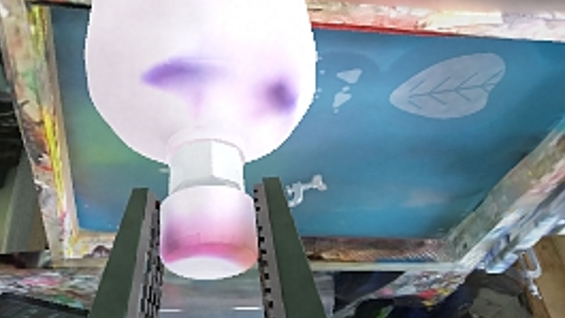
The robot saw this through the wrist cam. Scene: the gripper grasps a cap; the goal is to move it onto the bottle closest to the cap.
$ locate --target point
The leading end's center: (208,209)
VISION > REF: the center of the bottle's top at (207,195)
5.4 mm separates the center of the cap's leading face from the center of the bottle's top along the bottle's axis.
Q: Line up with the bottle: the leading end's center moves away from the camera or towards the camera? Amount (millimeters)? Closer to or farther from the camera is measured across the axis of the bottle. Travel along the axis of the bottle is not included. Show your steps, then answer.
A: Leading end at (208,209), bottle at (207,195)
Gap along the axis ≈ 5.4 mm
Pushed straight on, it lands at (207,192)
Its miss has a component of 2.9 px towards the camera
Scale that way ≈ 1.73 px/mm
Offset = 2.9 / 1.73 = 1.7 mm
Answer: Away, 1.7 mm
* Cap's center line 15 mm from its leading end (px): (210,258)
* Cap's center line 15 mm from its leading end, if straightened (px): (209,258)
